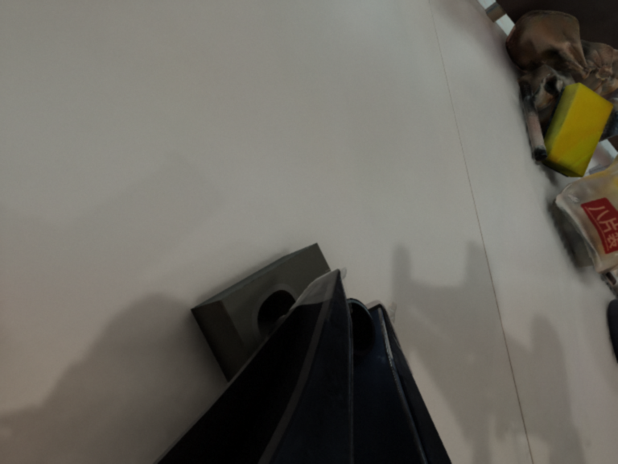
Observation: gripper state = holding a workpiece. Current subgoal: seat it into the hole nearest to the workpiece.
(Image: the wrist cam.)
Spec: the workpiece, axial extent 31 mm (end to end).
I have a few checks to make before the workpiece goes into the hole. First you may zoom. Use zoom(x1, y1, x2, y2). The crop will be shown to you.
zoom(200, 250, 390, 440)
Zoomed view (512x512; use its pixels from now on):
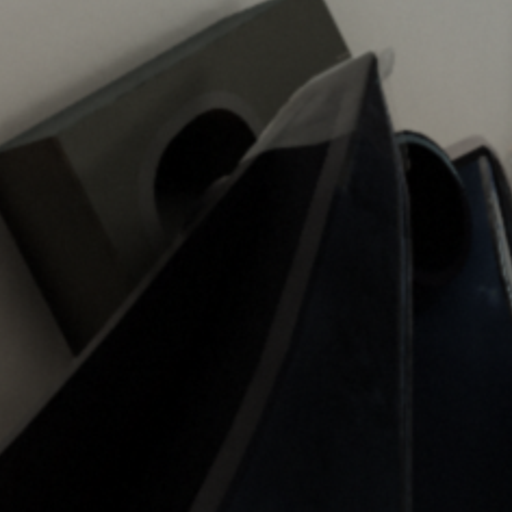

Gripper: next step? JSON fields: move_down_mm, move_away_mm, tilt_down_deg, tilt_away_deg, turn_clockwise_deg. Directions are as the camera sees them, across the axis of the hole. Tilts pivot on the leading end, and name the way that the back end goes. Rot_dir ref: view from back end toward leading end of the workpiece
{"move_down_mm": -7.7, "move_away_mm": 4.3, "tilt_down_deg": 6, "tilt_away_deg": -4, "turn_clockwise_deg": 0}

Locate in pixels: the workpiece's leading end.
(228, 249)

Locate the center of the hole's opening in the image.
(218, 185)

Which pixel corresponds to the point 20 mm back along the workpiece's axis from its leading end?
(346, 218)

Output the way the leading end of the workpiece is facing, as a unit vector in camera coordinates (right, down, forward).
[-0.66, 0.37, 0.66]

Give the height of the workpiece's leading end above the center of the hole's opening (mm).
7 mm

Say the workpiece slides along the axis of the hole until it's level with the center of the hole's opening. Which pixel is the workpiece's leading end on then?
(196, 252)

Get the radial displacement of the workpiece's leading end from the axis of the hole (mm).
9 mm
